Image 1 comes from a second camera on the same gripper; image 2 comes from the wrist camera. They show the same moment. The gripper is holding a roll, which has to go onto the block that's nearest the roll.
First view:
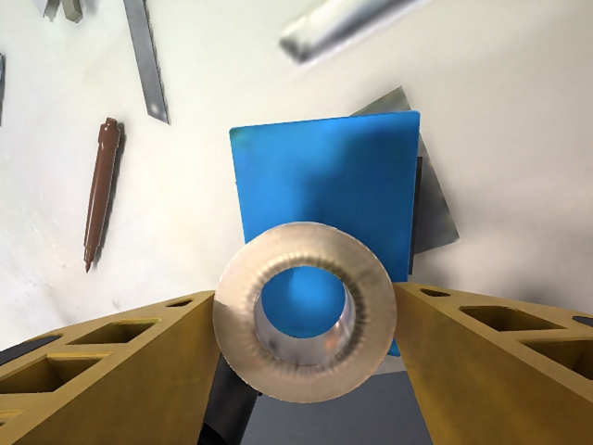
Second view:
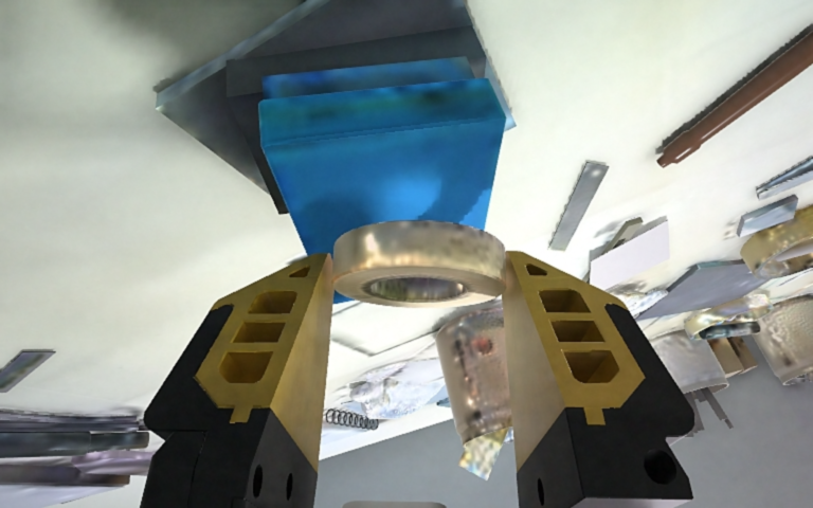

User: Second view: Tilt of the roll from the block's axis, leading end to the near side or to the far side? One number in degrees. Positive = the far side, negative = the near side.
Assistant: -12.1
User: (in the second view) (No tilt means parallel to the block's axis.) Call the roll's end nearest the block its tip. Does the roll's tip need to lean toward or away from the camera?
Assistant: It needs to lean away from the camera.
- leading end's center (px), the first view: [303, 297]
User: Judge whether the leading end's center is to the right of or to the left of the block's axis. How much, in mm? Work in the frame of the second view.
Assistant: 5.7 mm right
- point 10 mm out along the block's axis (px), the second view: [401, 253]
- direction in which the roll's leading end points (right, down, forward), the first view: [0.00, -0.06, 1.00]
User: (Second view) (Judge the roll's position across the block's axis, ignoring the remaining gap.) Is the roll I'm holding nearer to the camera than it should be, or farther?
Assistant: It's nearer than it should be.
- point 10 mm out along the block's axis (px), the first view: [318, 264]
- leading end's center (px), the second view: [419, 250]
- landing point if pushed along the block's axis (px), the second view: [408, 210]
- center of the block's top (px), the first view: [321, 252]
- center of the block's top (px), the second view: [396, 229]
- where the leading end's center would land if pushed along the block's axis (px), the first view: [310, 273]
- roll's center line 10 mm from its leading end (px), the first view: [304, 311]
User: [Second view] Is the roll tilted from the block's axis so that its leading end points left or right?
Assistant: right
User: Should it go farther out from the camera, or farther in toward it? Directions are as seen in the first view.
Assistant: Farther in toward the camera, 10.9 mm.
